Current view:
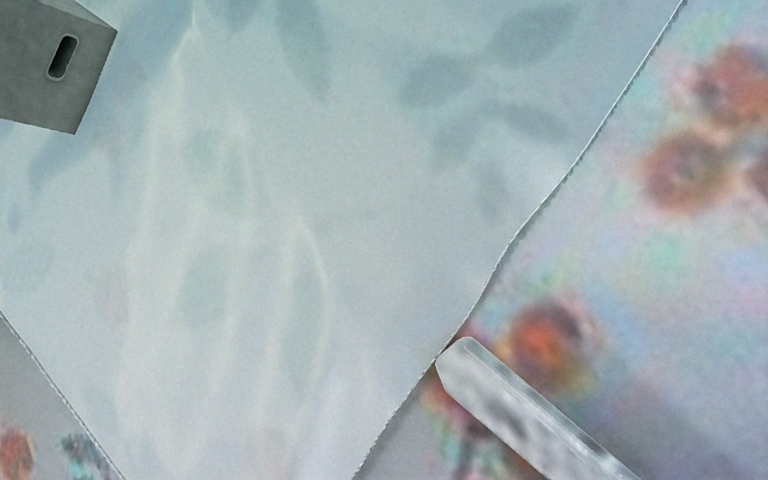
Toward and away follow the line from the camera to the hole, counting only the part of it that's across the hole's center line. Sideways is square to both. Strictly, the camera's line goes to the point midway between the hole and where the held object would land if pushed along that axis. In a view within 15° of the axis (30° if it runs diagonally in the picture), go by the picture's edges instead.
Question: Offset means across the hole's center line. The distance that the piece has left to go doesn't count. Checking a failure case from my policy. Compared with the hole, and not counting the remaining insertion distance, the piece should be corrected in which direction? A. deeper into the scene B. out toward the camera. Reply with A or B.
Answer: A
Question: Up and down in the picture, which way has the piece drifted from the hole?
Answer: Up
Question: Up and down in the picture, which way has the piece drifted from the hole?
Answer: Up
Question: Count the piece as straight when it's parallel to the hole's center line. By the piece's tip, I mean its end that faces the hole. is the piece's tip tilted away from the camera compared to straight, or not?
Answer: no
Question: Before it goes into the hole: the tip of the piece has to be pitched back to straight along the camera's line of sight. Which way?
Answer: Away from the lens
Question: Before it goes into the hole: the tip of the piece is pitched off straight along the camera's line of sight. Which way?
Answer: Toward the lens
